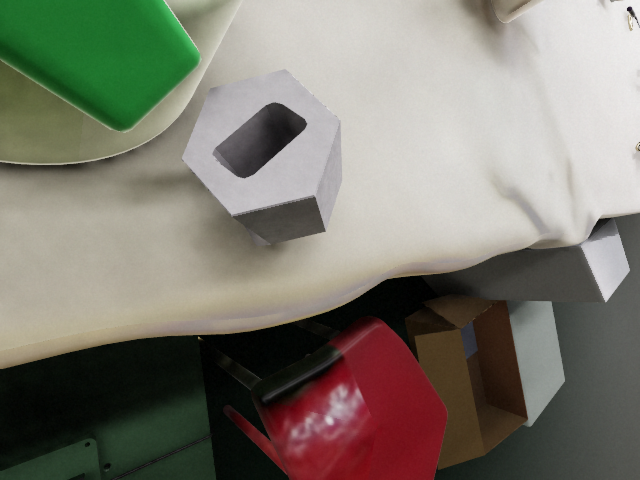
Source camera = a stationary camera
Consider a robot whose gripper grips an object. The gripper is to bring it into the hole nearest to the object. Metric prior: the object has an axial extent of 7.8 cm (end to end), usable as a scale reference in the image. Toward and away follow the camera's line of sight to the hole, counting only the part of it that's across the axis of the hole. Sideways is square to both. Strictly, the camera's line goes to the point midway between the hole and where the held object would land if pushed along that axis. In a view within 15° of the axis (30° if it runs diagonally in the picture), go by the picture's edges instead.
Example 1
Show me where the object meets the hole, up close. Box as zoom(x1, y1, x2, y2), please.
zoom(50, 0, 380, 330)
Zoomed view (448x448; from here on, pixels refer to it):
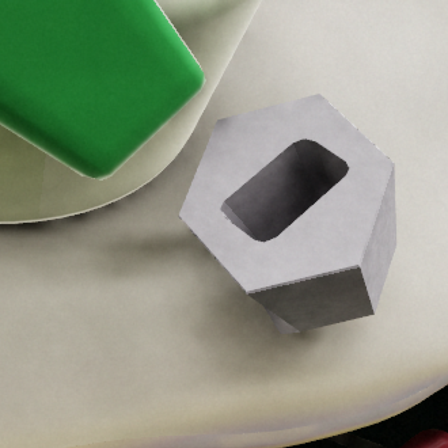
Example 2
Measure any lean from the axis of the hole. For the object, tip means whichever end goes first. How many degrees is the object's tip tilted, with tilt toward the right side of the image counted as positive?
4°
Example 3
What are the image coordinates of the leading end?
(135, 119)
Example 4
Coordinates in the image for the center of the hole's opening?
(284, 188)
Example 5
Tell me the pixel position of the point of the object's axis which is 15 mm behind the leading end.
(36, 27)
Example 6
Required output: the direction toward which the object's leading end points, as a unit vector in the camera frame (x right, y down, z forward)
[0.15, 0.15, 0.98]
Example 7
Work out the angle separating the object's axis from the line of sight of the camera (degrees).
48°
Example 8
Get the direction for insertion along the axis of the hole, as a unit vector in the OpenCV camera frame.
[0.08, 0.18, 0.98]
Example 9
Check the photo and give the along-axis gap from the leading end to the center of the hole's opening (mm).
28 mm
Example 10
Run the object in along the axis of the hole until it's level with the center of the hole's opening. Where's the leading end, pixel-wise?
(221, 210)
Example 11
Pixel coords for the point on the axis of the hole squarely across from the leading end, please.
(228, 86)
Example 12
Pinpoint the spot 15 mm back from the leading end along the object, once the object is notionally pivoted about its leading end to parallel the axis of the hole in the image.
(45, 22)
